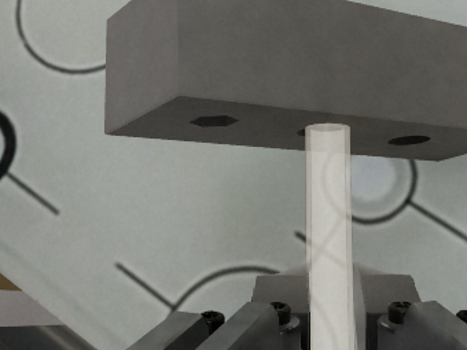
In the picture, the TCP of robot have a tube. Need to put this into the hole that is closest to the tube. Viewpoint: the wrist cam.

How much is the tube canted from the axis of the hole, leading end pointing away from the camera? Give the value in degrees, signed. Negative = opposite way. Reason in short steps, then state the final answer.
If it were straight, the tube would be seen about 77° from end-on
It's seen about 78° from end-on
Its tail end leans 78 - 77 = 1° away from the camera, so its leading end points towards the camera
Final answer: -1

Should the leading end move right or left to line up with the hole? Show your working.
Leading end at (327, 128), hole at (319, 131)
Gap along the axis ≈ 0.5 mm
Pushed straight in, it lands at (327, 126)
Its miss has a component of 7.8 px right
Scale that way ≈ 3.4 px/mm
Offset = 7.8 / 3.4 = 2.3 mm
Final answer: left

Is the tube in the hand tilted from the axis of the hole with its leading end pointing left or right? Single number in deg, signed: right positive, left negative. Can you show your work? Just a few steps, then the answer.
Leading end at (327, 128)
50 mm back along its center line: (330, 309)
If it were straight, that would be at (340, 309)
The difference has a component of 10.6 px left
At about 3.7 px/mm, that's 10.6 / 3.7 = 2.9 mm
Its tail end leans asin(2.9 / 50) = 3° that way, so its leading end points right
Final answer: 3

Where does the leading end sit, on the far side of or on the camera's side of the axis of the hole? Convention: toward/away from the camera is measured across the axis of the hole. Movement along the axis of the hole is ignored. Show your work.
Leading end at (327, 128), hole at (319, 131)
Gap along the axis ≈ 0.5 mm
Pushed straight in, it lands at (327, 126)
Its miss has a component of 4.9 px towards the camera
Scale that way ≈ 0.76 px/mm
Offset = 4.9 / 0.76 = 6.4 mm
Final answer: camera's side
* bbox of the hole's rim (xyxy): [296, 126, 342, 137]
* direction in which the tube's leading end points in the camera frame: [-0.01, -0.95, 0.32]
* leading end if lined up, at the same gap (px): (320, 133)
